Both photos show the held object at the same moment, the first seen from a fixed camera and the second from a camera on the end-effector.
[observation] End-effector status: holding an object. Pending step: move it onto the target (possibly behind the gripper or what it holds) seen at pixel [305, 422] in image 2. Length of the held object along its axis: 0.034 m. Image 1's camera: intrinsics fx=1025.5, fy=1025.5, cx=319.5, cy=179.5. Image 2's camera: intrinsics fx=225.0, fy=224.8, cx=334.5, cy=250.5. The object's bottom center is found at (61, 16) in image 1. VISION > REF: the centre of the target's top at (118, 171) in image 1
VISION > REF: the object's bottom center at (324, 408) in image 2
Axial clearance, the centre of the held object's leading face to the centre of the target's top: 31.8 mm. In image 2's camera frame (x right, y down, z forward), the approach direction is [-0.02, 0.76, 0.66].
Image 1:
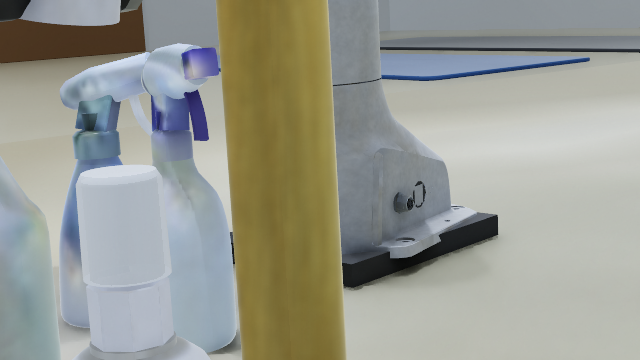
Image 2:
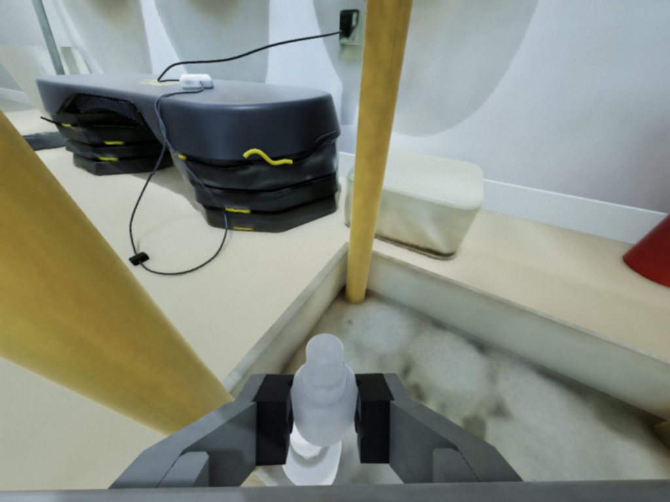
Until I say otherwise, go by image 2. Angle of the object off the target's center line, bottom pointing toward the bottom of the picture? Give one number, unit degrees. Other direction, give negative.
+11
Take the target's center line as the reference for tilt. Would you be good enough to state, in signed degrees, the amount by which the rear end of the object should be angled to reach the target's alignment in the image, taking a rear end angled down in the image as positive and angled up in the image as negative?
+11°
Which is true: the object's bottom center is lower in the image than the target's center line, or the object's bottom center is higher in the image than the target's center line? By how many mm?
3 mm lower
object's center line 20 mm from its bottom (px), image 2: (324, 375)
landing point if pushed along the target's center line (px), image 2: (325, 429)
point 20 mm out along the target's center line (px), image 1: (109, 73)
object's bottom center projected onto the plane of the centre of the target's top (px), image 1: (77, 178)
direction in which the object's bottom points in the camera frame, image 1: [-0.11, 0.96, 0.27]
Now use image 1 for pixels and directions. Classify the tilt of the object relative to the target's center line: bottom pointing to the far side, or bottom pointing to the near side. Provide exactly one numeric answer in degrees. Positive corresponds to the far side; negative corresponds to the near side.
+8
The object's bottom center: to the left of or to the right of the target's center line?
left
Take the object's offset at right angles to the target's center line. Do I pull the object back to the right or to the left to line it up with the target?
right
